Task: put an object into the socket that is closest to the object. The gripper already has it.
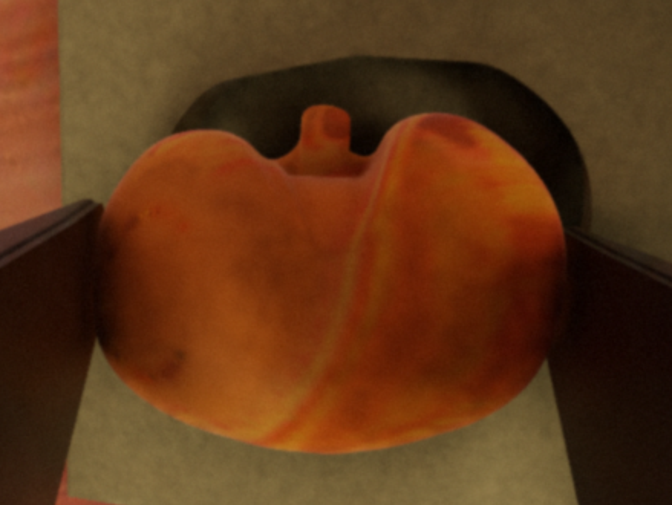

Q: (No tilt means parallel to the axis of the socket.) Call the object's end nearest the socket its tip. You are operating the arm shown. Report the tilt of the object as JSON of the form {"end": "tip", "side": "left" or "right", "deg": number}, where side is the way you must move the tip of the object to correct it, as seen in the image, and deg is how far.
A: {"end": "tip", "side": "right", "deg": 14}

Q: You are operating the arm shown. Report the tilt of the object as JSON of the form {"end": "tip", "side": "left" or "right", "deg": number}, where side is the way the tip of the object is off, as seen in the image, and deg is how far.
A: {"end": "tip", "side": "left", "deg": 14}

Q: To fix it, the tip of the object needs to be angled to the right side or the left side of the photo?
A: It needs to be angled to the right side.

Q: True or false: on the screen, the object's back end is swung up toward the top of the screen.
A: True

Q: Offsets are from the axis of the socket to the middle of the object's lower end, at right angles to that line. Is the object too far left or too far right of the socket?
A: left

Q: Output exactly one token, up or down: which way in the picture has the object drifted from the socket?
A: down

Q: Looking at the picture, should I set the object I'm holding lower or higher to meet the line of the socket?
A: higher

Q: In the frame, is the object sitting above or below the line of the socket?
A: Below
